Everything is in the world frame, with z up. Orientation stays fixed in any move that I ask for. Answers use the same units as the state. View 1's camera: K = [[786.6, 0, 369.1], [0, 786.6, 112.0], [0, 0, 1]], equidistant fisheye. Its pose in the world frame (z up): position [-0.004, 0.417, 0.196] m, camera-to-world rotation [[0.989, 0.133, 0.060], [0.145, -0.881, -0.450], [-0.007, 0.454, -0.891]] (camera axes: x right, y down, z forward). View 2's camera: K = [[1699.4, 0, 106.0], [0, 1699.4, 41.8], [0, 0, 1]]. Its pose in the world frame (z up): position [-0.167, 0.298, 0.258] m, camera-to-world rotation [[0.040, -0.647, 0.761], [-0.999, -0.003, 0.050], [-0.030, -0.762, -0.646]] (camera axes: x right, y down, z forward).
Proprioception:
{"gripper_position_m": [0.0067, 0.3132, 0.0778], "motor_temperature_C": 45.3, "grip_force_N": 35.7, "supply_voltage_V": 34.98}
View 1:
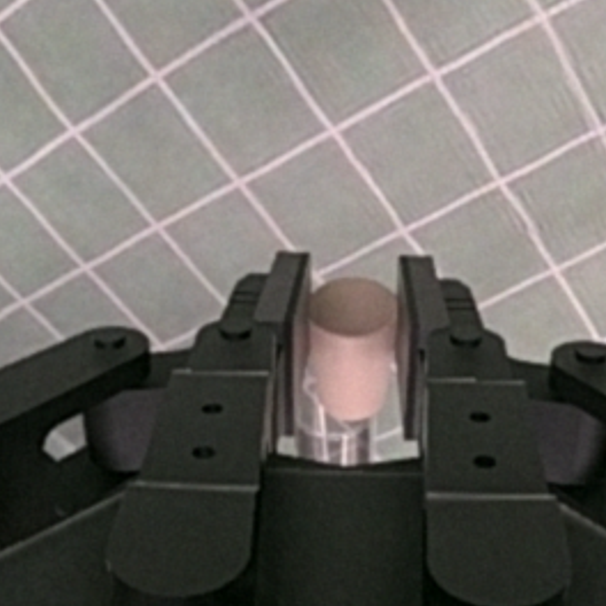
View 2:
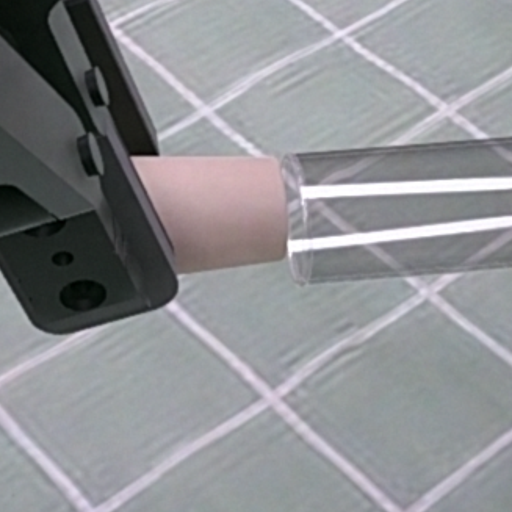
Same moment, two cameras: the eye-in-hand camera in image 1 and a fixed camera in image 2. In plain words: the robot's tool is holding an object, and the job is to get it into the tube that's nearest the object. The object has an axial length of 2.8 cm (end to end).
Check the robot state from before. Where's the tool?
[0.0067, 0.3132, 0.0778]

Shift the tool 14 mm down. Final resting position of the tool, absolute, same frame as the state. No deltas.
[0.0067, 0.3132, 0.0638]

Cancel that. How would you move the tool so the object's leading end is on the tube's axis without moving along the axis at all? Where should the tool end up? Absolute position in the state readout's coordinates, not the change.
[0.0026, 0.3126, 0.0795]
